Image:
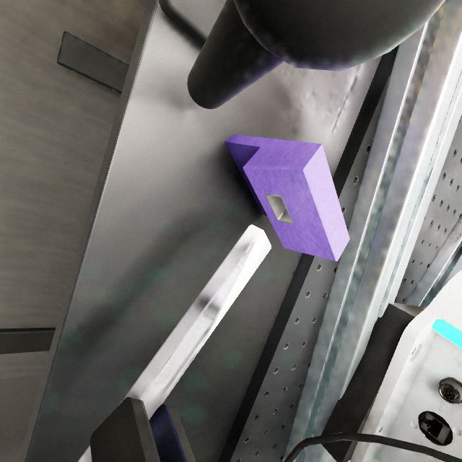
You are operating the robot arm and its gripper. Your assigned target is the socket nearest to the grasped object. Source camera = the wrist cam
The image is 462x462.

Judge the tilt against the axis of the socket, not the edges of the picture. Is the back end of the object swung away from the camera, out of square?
Yes

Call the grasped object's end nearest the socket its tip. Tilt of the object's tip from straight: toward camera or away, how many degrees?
Toward, 12.4°

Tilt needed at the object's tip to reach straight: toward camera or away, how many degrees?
Away, 12.4°
